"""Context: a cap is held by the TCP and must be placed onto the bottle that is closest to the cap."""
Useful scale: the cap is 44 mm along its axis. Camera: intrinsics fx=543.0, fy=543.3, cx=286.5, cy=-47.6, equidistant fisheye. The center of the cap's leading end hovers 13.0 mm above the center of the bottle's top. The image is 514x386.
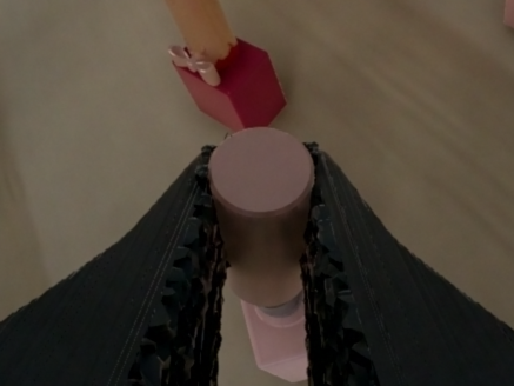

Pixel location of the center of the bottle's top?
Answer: (272, 288)

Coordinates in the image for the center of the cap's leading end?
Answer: (266, 268)

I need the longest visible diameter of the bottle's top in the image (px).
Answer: 44

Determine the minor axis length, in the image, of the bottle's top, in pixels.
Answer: 40

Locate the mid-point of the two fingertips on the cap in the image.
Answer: (264, 173)

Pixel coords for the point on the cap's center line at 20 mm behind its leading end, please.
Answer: (264, 233)

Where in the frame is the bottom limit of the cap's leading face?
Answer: (265, 306)

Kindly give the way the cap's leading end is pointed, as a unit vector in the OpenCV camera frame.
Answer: [-0.01, 0.80, 0.61]

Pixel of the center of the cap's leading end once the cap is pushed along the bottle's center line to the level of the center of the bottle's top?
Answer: (280, 285)

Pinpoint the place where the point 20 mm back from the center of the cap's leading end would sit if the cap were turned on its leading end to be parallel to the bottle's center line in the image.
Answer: (238, 236)

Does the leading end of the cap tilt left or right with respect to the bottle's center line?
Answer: Left

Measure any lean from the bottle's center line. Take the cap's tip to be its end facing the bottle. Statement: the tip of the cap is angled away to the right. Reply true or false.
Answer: false

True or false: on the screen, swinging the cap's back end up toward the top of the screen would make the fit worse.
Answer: True

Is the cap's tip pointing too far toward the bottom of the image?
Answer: Yes

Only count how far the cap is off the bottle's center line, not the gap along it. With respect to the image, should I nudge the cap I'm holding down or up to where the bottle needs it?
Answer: down
